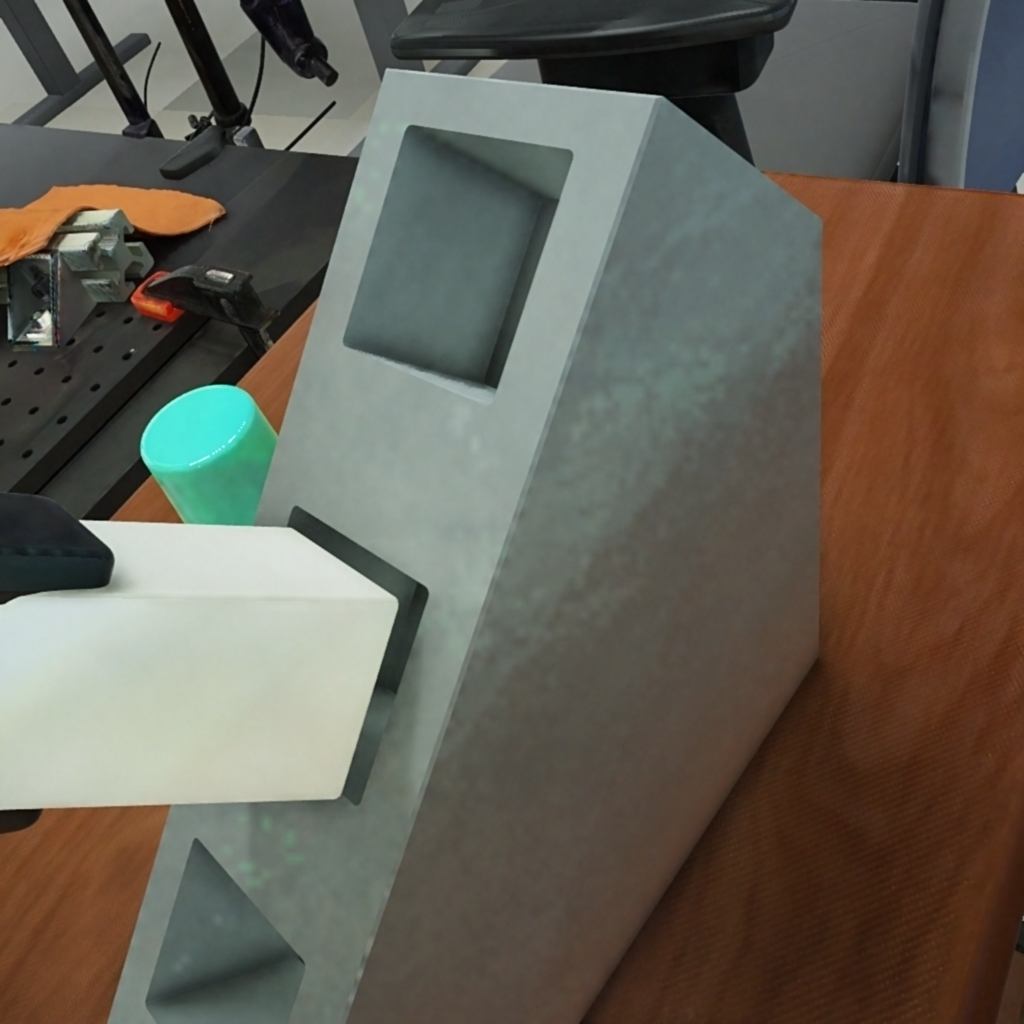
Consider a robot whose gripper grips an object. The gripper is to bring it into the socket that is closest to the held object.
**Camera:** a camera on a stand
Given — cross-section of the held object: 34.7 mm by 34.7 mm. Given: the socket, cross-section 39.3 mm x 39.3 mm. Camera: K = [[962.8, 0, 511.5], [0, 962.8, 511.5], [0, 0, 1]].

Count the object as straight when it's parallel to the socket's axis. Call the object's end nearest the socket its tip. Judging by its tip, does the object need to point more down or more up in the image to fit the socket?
up
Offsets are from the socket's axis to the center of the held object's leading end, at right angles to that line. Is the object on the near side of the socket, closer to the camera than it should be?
Yes
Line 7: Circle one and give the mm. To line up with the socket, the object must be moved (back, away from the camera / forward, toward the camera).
Back, away from the camera, 2 mm
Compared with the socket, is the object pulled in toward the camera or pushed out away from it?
Pulled in
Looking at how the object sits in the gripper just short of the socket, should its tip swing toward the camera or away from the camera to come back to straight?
Its tip should swing 4° away from the camera.
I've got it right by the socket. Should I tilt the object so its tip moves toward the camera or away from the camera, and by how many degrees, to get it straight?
Tip away from the camera, 4°
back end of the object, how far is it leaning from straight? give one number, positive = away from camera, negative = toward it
+4°
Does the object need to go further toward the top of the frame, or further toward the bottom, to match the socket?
Further toward the top
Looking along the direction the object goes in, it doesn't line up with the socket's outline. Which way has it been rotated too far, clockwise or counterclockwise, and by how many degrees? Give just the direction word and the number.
counterclockwise 2
